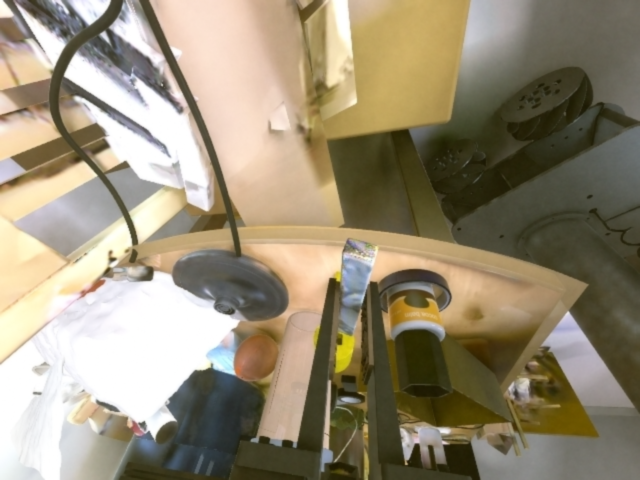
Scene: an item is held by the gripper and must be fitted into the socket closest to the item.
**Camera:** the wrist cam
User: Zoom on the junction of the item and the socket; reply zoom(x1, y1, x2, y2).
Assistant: zoom(300, 270, 410, 380)
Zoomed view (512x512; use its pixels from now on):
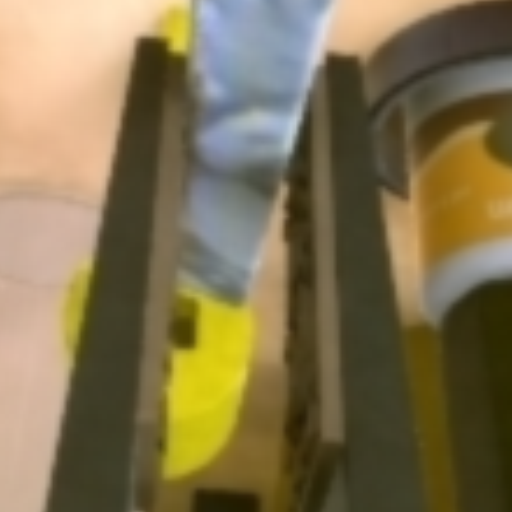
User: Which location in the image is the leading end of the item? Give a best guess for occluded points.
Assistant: [213, 273]
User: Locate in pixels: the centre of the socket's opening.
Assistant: [158, 319]
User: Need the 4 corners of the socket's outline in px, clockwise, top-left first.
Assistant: [122, 288], [199, 297], [196, 351], [116, 341]
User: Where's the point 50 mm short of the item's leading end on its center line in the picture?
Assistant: [232, 172]
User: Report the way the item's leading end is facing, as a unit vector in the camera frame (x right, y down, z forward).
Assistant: [0.04, 0.58, 0.81]
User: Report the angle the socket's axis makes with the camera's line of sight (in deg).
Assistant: 23.5°
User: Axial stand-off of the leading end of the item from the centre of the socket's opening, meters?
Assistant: 0.0293 m
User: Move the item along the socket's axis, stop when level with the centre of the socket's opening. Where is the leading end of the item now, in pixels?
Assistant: [202, 343]
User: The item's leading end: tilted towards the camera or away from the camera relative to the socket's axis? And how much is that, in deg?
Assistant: away, 10.2°
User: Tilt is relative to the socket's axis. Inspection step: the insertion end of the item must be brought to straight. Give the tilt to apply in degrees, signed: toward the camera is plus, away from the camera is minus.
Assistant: 10.2°
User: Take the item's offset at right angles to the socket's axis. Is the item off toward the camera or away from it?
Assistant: toward
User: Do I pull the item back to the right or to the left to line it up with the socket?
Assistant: left
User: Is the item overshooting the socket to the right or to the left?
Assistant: right
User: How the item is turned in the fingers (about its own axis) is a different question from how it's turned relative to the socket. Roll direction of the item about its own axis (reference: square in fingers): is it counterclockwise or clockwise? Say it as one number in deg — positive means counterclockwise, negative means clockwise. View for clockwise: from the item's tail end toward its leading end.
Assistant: -14.6
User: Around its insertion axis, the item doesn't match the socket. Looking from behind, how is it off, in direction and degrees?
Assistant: Clockwise by 14.5°
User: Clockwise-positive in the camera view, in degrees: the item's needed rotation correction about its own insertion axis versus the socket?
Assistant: -14.5°
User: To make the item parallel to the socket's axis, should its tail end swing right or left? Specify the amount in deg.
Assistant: 0.0°
